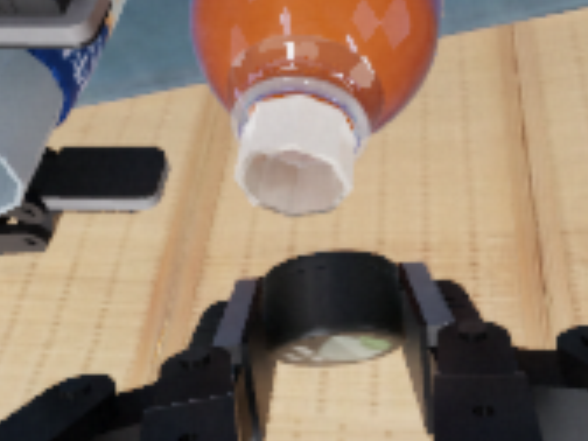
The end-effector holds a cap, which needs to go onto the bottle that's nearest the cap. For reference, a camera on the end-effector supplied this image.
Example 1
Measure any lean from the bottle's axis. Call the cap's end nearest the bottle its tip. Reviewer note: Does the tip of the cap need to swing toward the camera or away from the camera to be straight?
The tip needs to swing 9° away from the camera.
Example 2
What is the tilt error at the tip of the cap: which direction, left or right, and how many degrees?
Left, 11°
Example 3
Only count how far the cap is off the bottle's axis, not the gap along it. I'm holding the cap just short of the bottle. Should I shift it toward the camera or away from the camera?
I should shift it toward the camera.
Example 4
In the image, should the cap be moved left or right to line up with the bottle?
Left
